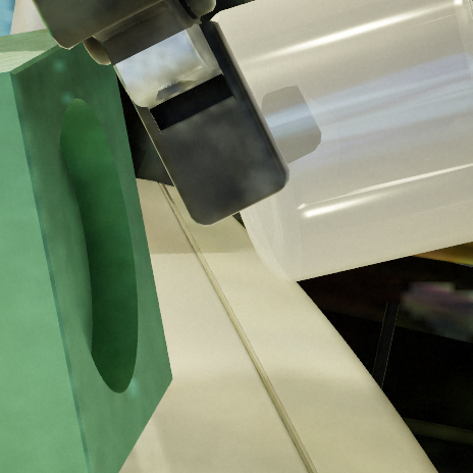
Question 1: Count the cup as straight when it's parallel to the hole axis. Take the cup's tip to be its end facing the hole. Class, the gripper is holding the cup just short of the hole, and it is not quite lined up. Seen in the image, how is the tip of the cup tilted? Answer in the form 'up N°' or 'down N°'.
down 6°

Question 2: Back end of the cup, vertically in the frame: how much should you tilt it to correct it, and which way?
6°, down

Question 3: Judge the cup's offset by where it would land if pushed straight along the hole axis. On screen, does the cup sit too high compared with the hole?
Yes

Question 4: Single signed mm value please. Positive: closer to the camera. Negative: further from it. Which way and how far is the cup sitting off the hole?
5.3
